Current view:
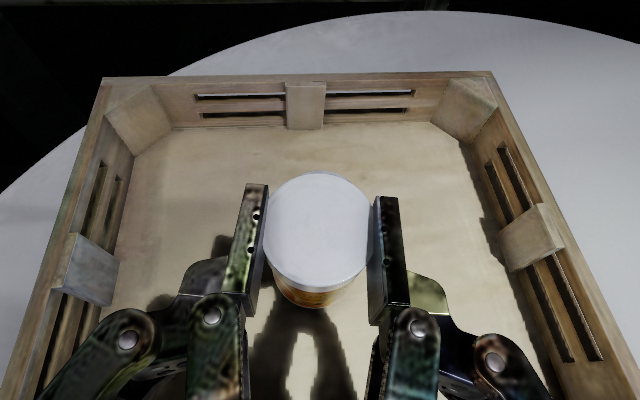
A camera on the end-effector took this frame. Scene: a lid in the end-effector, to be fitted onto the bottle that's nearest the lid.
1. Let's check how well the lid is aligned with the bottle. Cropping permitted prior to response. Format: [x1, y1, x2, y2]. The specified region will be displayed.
[150, 90, 440, 380]
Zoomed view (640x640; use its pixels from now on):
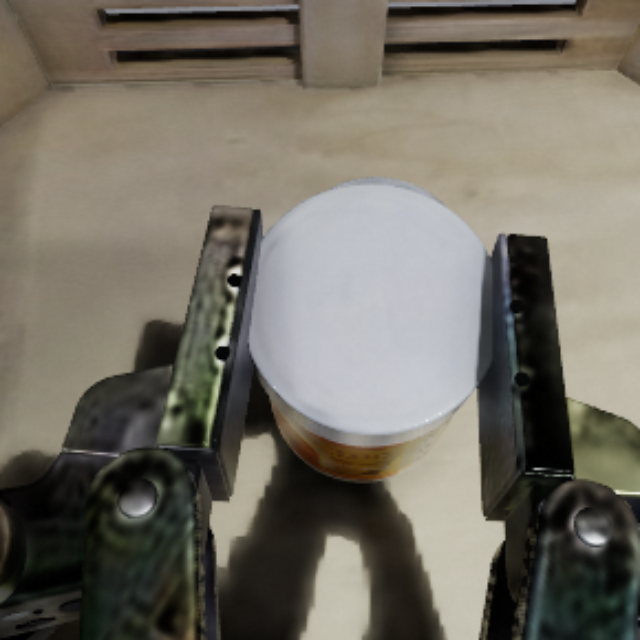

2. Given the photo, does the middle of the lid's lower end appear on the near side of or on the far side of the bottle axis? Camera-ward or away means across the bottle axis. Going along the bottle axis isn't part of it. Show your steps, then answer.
Lower end at (369, 322), bottle at (380, 247)
Gap along the axis ≈ 16.2 mm
Pushed straight on, it lands at (365, 356)
Its miss has a component of 109.6 px to the near side
Scale that way ≈ 4.76 px/mm
Offset = 109.6 / 4.76 = 23.0 mm
Answer: near side

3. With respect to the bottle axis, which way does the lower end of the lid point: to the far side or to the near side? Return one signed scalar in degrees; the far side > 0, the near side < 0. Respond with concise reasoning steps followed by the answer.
If it were straight, the lid would be seen about 23° from end-on
It's seen about 17° from end-on
Its tail end leans 23 - 17 = 6° to the near side, so its lower end points to the far side
Answer: 6

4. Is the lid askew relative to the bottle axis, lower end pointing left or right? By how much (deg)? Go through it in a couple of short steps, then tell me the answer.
Lower end at (369, 322)
10 mm back along its center line: (373, 303)
If it were straight, that would be at (372, 296)
The difference has a component of 1.6 px right
At about 6.58 px/mm, that's 1.6 / 6.58 = 0.2 mm
Its tail end leans asin(0.2 / 10) = 1° that way, so its lower end points left
Answer: left, 1°

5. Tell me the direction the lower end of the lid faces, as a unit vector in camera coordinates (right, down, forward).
[-0.07, 0.39, 0.92]

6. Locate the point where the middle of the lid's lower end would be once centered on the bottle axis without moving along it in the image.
(385, 204)
